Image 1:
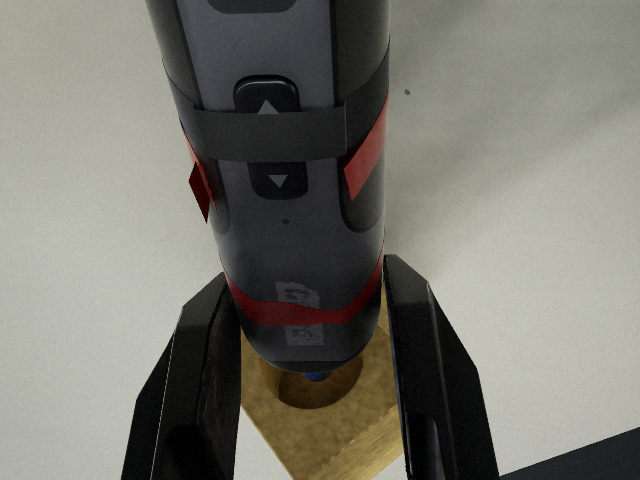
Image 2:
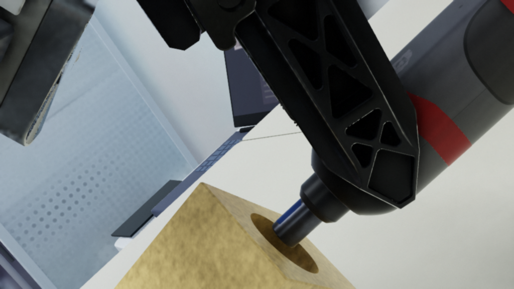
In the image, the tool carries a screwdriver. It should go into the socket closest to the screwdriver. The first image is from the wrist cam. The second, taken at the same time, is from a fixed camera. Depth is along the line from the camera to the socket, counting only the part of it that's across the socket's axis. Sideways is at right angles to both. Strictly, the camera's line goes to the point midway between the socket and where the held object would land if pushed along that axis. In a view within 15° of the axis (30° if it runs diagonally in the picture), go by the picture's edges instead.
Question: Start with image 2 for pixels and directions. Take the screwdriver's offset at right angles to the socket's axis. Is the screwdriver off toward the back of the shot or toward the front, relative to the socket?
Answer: Toward the front
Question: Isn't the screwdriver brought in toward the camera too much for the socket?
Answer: Yes
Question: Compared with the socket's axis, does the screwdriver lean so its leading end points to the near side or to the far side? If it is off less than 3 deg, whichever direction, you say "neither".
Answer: far side
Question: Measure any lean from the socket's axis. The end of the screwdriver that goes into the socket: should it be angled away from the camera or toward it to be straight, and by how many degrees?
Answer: Toward the camera, 4°
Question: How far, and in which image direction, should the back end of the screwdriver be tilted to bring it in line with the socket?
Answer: 7° to the left
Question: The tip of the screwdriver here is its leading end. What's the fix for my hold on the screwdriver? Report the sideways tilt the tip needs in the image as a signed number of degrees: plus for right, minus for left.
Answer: 7°
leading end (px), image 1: (316, 365)
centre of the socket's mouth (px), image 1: (310, 357)
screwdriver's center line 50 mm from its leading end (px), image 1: (305, 269)
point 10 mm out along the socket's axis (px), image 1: (304, 344)
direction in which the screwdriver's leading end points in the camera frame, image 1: [0.05, 0.58, 0.82]
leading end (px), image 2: (282, 236)
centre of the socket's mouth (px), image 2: (284, 242)
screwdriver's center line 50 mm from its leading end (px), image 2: (394, 135)
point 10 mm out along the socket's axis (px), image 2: (303, 220)
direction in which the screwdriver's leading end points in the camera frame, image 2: [-0.71, 0.68, 0.20]
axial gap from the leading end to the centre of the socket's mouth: 1.7 mm
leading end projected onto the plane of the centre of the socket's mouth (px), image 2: (279, 240)
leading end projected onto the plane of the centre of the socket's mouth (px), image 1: (317, 367)
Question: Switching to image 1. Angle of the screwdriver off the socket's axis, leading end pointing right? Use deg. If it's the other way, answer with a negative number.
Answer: -8
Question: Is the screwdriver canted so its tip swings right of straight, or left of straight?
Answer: Left
